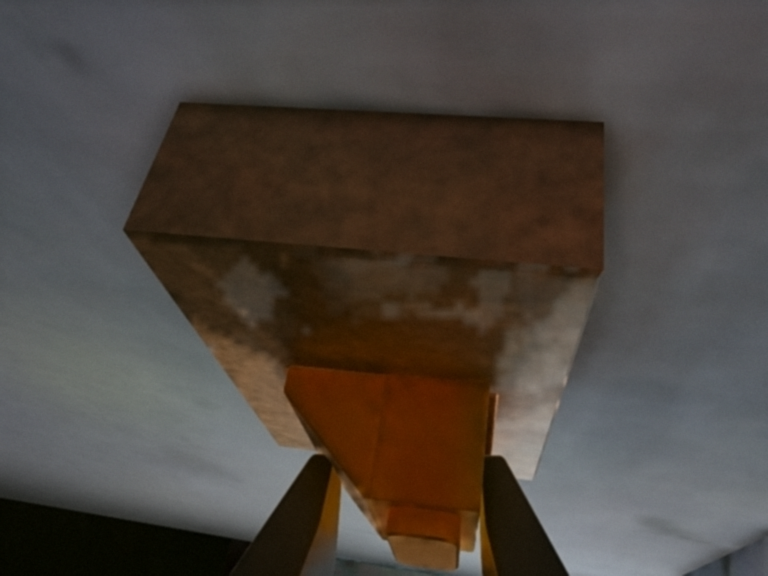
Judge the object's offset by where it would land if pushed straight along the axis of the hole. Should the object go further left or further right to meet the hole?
right
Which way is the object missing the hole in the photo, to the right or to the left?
It's missing it to the left.
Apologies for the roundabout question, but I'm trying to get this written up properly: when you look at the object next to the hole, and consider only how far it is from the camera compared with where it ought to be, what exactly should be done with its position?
Move it farther from the camera
